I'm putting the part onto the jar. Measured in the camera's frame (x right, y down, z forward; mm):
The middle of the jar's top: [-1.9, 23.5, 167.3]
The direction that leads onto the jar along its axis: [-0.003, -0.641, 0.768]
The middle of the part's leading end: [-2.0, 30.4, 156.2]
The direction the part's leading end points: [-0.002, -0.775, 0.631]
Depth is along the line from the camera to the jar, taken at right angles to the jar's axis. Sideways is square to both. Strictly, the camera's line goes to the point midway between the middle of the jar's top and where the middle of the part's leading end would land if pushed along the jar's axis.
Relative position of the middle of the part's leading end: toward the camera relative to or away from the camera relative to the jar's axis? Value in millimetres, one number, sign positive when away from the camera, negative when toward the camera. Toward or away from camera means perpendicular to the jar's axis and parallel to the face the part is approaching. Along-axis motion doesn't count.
-1.8

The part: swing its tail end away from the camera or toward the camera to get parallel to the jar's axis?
Toward

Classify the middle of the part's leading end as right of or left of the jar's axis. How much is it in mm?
Left, 0.1 mm
